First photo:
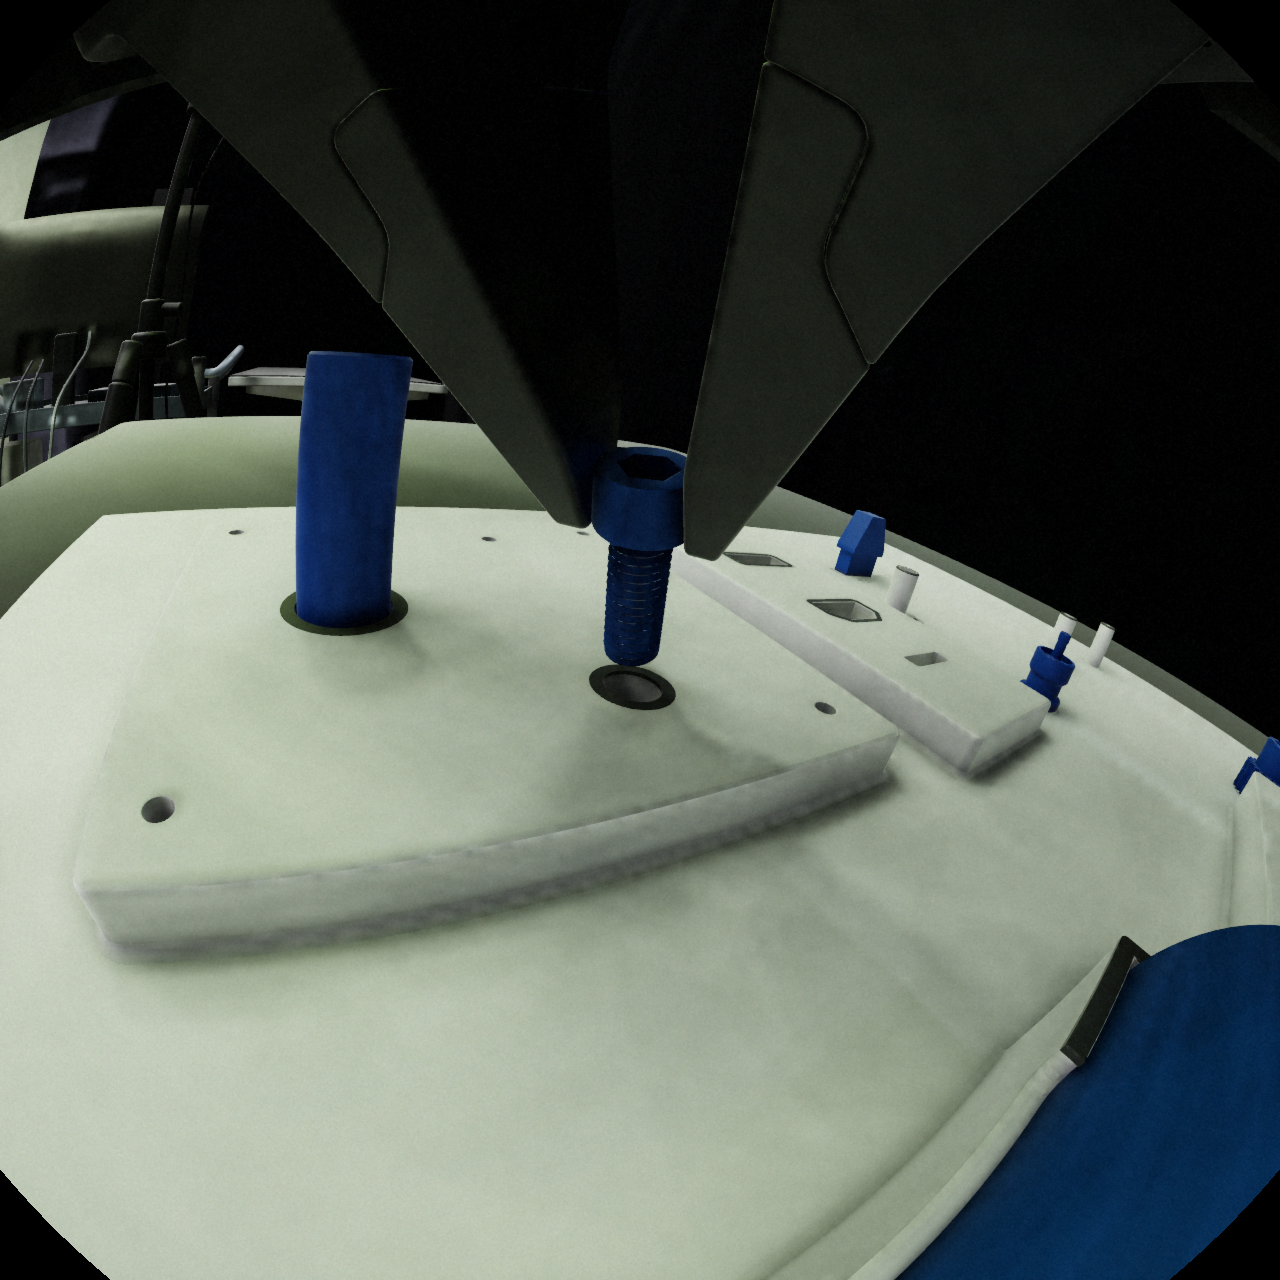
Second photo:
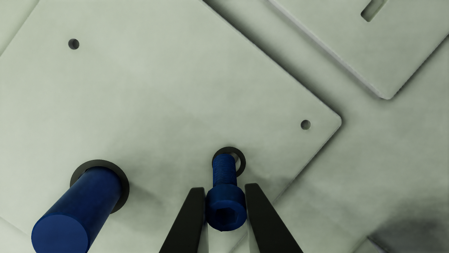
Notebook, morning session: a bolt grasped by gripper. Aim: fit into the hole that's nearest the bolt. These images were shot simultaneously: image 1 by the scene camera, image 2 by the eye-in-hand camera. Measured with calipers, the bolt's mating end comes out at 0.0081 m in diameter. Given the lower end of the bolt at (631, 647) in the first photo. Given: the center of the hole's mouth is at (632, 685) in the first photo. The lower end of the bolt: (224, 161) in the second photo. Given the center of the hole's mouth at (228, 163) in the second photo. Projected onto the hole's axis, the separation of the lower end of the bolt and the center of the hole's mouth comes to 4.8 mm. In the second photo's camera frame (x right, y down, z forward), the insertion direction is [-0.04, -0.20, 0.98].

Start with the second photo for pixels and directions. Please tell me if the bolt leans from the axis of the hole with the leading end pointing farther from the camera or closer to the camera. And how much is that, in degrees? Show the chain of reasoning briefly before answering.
If it were straight, the bolt would be seen about 17° from end-on
It's seen about 35° from end-on
Its back end leans 35 - 17 = 18° farther from the camera, so its leading end points closer to the camera
Final answer: 18° closer

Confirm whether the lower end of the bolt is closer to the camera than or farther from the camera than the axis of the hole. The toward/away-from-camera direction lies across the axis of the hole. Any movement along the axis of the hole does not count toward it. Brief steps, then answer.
The second photo: leading end at (224, 161), hole at (228, 163)
The first photo: leading end at (631, 647), hole at (632, 685)
Let g be the gap along the axis, d the offset away from the second photo's camera, and s the offset to the right in the second photo
s ≈ -1.7 mm
In the second photo it looks -0.7 mm out along the axis: 0.3 g + 0.96 d + 0.02 s = -0.7
In the first photo it looks 5.4 mm out along the axis: 0.88 g - 0.47 d - 0.05 s = 5.4
Solving: g = 4.9 mm, d = -2.2 mm
Final answer: closer

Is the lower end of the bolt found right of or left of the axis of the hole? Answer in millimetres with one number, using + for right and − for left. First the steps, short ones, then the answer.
Leading end at (224, 161), hole at (228, 163)
Gap along the axis ≈ 4.8 mm
Pushed straight in, it lands at (223, 158)
Its miss has a component of 4.5 px left
Scale that way ≈ 2.67 px/mm
Offset = 4.5 / 2.67 = 1.7 mm
Final answer: -1.7

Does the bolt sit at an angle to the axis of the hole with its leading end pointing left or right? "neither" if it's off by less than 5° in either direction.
neither

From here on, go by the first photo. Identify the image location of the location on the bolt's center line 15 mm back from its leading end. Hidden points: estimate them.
(639, 560)

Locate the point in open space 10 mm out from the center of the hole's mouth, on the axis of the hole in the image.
(647, 623)

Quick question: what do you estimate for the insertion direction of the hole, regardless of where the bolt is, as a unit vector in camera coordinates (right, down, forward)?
[-0.20, 0.89, 0.40]

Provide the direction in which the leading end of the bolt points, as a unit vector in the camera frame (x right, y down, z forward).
[-0.08, 0.75, 0.66]

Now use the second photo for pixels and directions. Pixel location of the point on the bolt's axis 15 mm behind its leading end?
(225, 188)

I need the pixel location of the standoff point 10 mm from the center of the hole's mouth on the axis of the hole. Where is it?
(230, 171)

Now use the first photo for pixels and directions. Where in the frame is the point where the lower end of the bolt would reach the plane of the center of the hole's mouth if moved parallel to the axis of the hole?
(625, 676)

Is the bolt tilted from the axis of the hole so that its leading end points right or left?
right

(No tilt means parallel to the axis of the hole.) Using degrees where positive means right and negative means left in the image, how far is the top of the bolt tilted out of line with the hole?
-5°

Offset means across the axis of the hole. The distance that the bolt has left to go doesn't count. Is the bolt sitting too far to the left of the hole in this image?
Yes

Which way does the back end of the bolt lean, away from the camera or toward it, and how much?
Toward the camera, 18 degrees.
